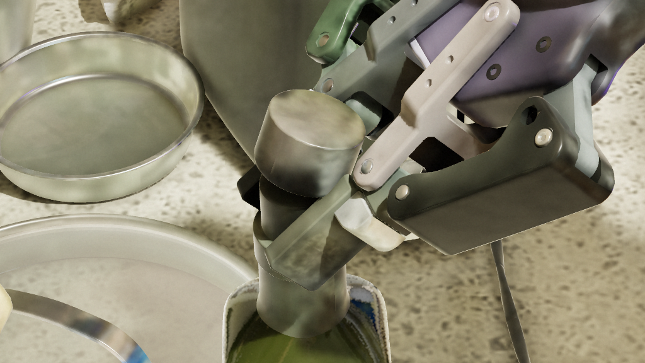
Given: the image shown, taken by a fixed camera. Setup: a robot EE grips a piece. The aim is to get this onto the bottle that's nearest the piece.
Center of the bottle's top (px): (299, 180)
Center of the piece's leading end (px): (300, 168)
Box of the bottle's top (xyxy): [259, 154, 339, 208]
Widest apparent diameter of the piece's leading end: 98 px
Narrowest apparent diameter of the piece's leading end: 54 px
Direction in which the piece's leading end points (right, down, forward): [-0.29, 0.78, 0.55]
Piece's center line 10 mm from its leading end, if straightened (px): (299, 143)
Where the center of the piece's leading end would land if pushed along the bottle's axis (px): (300, 182)

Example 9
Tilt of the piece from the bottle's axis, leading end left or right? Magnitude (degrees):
Left, 17.8°

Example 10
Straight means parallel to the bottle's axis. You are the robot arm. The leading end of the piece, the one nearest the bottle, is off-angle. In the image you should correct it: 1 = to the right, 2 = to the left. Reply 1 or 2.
1

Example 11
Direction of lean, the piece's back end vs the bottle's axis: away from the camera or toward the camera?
Away

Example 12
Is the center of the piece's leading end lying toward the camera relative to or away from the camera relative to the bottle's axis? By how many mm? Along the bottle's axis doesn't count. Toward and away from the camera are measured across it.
Toward, 0.6 mm
